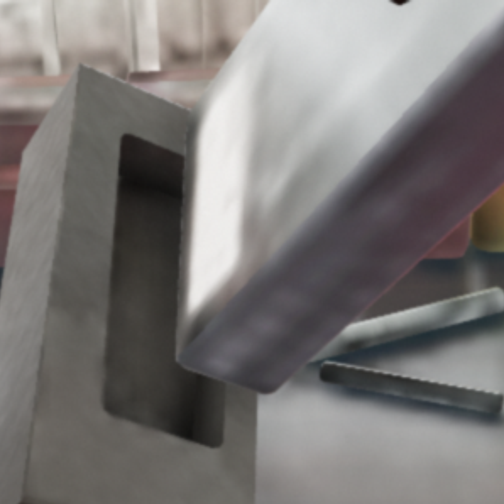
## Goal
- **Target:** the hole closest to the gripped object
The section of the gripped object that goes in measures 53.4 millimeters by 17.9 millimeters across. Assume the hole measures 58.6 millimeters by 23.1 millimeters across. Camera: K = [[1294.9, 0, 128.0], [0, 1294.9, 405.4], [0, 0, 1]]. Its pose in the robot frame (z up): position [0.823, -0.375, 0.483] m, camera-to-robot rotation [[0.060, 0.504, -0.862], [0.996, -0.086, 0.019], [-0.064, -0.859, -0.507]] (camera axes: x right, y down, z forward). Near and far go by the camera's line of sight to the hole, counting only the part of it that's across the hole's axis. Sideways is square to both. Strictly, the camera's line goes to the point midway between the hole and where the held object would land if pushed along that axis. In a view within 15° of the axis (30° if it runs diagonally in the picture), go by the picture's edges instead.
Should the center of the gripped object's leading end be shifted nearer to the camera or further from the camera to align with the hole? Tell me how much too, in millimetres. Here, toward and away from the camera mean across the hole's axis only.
3 mm nearer
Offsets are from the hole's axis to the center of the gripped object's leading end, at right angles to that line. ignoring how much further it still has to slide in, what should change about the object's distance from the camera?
make it closer
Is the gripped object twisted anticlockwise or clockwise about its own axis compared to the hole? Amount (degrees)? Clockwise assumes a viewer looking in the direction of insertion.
0 degrees
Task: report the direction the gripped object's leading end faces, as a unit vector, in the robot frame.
[-0.47, -0.45, -0.76]
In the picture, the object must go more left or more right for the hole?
More left
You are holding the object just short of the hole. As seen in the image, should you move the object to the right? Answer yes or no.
No
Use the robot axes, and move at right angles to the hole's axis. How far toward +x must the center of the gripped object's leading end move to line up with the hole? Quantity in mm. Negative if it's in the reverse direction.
+2
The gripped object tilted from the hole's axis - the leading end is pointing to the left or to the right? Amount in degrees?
1 degree right
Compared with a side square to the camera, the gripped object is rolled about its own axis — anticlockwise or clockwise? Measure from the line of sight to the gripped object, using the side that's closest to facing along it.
anticlockwise
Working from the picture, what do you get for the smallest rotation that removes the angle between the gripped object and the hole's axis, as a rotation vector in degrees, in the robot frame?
[-1, 0, 1]
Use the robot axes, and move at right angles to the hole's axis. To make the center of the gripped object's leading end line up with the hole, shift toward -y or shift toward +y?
-y
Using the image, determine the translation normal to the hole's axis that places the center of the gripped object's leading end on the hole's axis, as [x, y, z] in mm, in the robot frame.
[1.6, -4.1, 1.6]
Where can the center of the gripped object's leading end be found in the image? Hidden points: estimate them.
(223, 252)
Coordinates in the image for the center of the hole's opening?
(169, 282)
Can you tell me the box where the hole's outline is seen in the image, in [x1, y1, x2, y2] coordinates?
[92, 130, 234, 451]
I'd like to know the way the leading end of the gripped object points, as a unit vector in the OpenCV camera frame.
[-0.43, 0.46, 0.78]
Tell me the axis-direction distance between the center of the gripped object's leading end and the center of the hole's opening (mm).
10
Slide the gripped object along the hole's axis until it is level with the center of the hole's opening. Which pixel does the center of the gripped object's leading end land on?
(193, 284)
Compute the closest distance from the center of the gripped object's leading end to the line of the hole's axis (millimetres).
5
